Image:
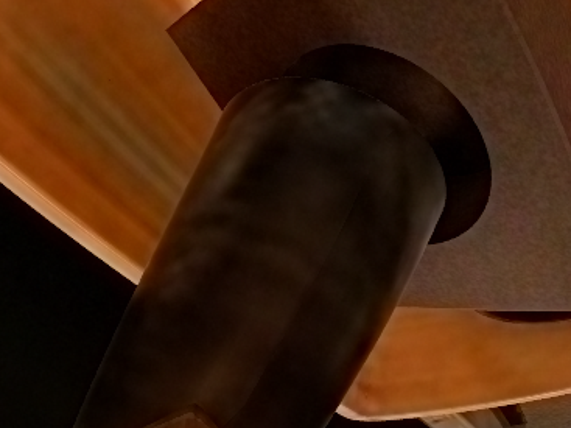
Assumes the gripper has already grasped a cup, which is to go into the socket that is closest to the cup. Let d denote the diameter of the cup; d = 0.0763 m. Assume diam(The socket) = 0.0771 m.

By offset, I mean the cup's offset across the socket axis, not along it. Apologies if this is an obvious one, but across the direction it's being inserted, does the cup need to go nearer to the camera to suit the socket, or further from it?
nearer

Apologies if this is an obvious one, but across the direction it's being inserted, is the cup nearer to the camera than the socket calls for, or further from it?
further

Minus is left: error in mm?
-7.6 mm

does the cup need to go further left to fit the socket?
no

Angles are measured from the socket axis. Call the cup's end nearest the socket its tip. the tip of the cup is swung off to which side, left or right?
left
